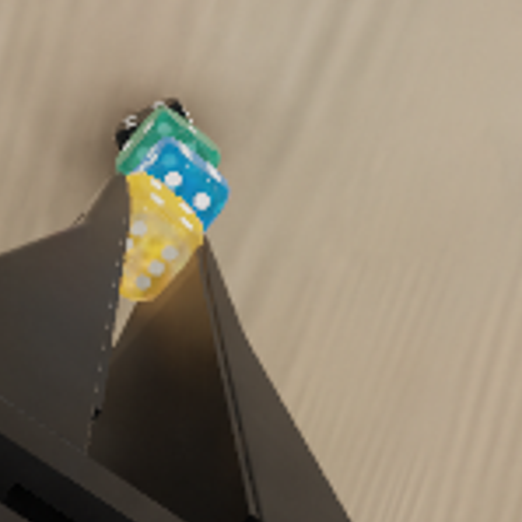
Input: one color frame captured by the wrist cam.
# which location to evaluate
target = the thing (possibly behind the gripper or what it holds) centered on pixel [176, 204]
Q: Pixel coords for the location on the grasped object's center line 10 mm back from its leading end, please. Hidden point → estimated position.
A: x=140, y=244

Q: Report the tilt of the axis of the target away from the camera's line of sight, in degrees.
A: 15

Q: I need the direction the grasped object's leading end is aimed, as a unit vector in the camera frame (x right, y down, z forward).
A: [-0.09, -0.27, 0.96]

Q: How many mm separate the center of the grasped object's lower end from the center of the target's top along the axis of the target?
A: Hard to tell from nearly end-on: about 0 to 16 mm. A look from the side would help.

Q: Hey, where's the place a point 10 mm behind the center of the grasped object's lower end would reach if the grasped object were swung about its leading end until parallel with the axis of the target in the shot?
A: x=142, y=236

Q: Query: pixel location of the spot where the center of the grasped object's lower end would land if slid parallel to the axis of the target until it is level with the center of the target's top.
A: x=139, y=205
